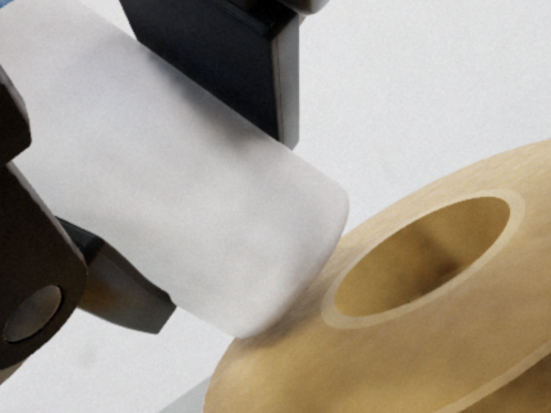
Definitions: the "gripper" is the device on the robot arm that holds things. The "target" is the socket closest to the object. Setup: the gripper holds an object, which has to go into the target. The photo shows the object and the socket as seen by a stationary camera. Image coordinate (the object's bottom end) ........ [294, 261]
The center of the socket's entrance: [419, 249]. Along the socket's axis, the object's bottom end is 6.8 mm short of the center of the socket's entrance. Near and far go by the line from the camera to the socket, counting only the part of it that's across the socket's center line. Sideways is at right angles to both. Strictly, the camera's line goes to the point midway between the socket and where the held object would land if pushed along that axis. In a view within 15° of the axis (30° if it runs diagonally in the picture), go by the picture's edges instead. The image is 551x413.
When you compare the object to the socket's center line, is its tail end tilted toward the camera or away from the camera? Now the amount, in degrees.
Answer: toward, 6.8 deg
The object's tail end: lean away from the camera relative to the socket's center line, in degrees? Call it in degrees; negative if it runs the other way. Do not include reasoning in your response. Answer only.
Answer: -6.8
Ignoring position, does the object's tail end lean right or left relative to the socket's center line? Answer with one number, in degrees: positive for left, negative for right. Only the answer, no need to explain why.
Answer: +18.5
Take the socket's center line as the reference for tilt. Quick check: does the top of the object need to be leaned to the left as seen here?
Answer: No.
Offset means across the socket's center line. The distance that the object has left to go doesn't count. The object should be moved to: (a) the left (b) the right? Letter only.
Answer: b
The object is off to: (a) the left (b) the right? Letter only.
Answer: a
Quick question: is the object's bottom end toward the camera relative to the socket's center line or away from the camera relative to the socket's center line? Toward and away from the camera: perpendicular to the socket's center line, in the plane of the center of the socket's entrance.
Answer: away
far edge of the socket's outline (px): [396, 231]
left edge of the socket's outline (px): [334, 306]
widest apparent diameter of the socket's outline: 201 px
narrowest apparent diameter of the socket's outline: 70 px
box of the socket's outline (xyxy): [333, 196, 509, 316]
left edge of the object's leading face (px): [238, 329]
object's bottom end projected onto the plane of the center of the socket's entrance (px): [316, 288]
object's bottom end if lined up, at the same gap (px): [400, 218]
